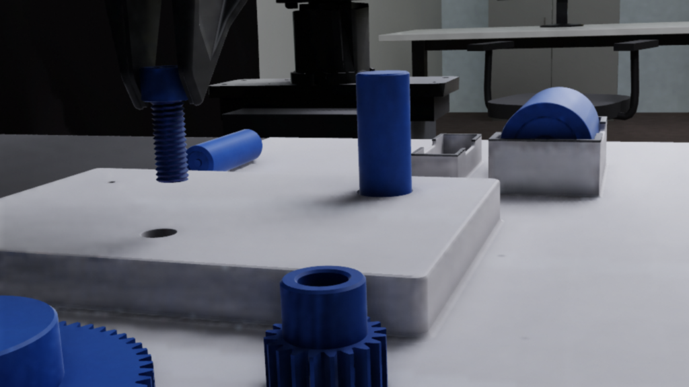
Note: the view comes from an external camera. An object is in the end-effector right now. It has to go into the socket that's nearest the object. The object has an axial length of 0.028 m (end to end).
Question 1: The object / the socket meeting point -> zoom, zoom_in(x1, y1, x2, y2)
zoom_in(10, 50, 270, 310)
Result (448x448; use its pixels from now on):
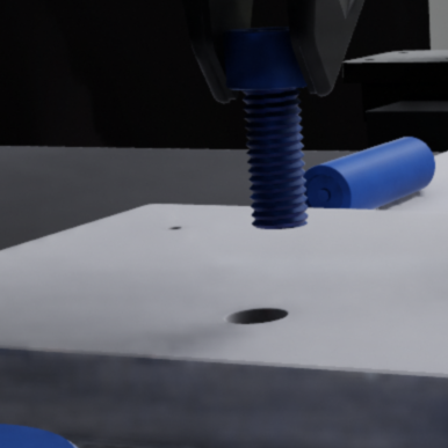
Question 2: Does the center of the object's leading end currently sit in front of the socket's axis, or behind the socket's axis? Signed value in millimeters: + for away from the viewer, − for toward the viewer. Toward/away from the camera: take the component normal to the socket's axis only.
-3
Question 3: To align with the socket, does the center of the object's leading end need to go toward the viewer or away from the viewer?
Away
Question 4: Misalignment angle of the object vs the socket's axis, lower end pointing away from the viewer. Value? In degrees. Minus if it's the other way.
-1
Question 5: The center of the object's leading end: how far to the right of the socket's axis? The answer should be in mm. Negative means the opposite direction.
5
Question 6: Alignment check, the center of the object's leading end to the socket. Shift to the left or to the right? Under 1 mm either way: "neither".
Left
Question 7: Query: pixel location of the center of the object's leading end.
[280, 224]
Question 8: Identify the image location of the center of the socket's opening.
[256, 315]
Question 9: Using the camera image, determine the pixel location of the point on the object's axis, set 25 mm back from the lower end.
[268, 52]
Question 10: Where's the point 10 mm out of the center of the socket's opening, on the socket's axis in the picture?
[250, 249]
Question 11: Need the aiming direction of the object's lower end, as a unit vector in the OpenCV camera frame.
[0.03, 0.98, 0.20]
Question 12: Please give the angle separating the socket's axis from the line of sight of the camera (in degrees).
76°
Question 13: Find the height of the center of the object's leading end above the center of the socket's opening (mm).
14 mm
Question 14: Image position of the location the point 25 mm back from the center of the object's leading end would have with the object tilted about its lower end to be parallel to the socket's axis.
[266, 52]
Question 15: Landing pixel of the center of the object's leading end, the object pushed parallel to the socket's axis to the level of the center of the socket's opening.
[288, 317]
